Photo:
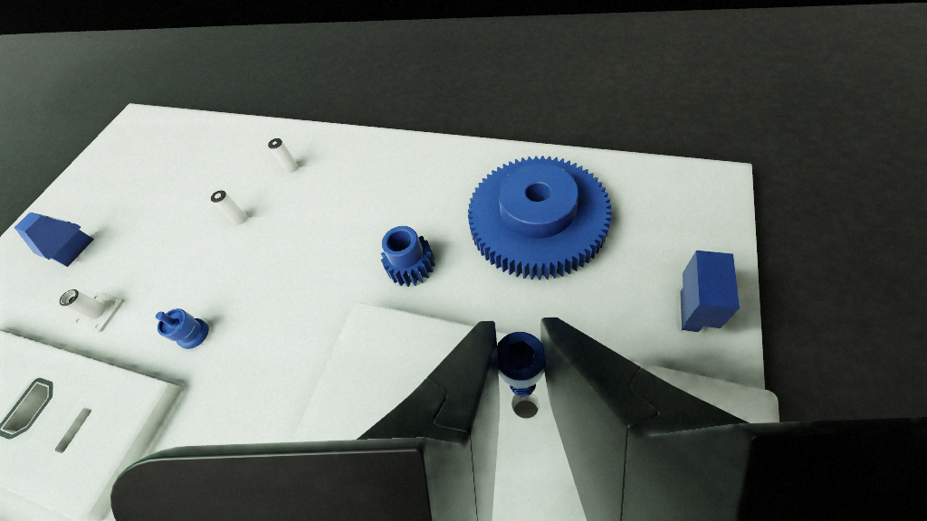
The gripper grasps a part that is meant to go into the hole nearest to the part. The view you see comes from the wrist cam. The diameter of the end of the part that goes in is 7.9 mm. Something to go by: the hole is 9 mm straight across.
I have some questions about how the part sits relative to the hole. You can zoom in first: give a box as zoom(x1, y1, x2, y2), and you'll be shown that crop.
zoom(460, 350, 560, 450)
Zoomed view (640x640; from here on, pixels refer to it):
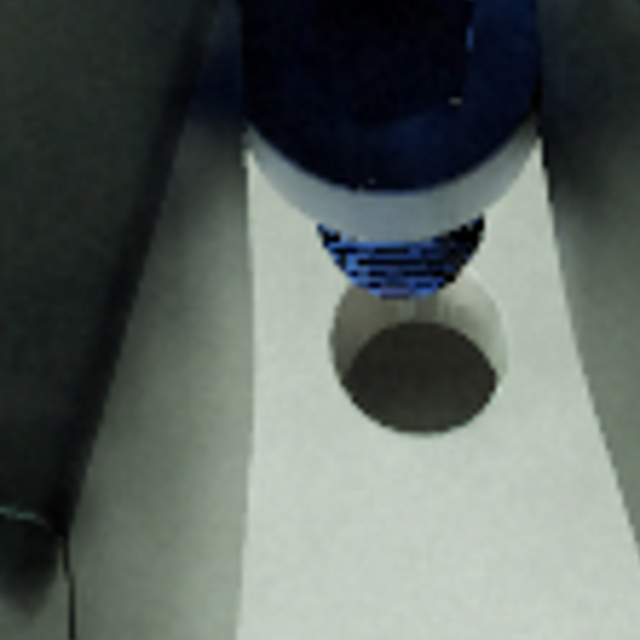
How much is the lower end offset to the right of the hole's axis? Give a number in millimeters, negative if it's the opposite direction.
-0.5
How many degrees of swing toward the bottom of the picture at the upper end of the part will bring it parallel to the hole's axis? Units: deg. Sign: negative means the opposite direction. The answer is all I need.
-2
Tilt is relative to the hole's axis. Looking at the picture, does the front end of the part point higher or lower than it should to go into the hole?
higher
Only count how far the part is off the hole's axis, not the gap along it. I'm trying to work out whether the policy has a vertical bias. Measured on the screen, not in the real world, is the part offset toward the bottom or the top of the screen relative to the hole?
Top
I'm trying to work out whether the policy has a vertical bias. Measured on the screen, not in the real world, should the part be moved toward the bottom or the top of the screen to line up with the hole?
Bottom
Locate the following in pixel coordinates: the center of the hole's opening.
(418, 343)
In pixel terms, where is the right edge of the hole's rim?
(506, 340)
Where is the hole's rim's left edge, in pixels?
(332, 346)
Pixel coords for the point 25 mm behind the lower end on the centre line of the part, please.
(384, 53)
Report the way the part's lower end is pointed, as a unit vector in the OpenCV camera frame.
[0.14, 0.49, 0.86]
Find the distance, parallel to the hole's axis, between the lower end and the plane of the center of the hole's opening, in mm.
Can't tell exactly when looking along the axis: roughly 9 to 25 mm. A side view would settle it.
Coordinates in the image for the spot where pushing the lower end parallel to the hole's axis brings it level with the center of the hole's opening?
(406, 310)
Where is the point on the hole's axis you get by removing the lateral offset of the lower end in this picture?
(413, 248)
